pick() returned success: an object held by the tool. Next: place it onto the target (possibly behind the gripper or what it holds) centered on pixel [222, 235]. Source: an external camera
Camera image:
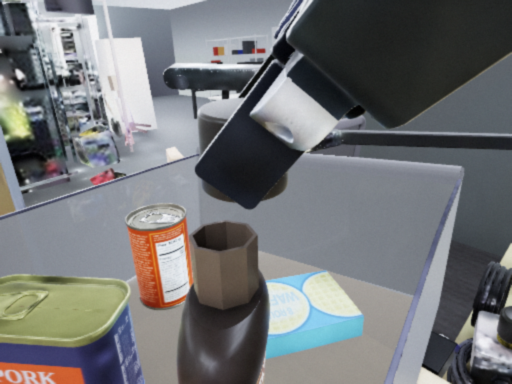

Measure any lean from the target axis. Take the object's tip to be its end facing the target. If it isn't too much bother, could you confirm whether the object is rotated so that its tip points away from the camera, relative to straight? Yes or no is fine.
Yes
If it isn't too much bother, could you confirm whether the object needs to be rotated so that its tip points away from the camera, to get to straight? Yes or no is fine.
No
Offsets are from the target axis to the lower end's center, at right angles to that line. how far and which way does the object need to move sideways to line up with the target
9 mm left
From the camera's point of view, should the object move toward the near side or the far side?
Toward the near side.
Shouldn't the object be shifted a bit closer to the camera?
Yes
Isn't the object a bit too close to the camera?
No
